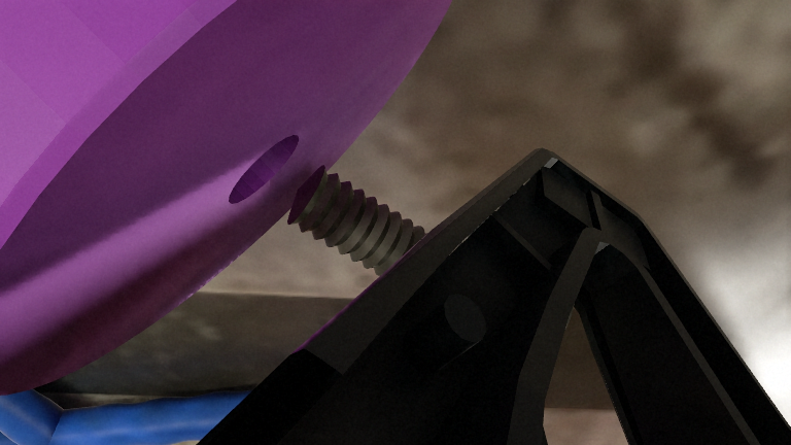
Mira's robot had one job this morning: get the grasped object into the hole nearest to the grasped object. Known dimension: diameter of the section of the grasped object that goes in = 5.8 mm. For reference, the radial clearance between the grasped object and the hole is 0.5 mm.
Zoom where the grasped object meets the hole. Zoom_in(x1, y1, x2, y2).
zoom_in(160, 60, 410, 310)
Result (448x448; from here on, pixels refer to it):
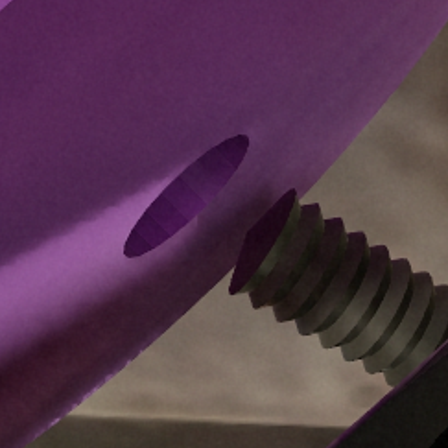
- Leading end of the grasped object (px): (246, 232)
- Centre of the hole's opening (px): (188, 196)
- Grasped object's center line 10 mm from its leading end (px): (419, 335)
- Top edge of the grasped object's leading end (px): (279, 178)
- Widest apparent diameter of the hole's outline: 170 px
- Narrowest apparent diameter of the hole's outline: 41 px
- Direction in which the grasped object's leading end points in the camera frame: [-0.80, -0.49, -0.34]
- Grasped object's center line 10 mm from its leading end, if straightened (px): (401, 383)
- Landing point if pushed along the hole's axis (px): (224, 210)
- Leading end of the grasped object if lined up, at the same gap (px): (214, 222)
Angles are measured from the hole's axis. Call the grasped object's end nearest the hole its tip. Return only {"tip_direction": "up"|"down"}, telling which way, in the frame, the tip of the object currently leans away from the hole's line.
{"tip_direction": "down"}
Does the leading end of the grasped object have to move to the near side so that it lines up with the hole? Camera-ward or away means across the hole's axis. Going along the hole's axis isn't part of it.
Yes
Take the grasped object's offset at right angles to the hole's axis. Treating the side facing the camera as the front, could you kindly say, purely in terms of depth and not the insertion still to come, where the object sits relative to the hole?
Behind it
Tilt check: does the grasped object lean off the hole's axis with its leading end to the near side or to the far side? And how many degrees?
Near side, 19°
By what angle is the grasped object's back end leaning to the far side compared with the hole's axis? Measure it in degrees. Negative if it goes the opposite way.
19
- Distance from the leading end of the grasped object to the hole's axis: 6.7 mm
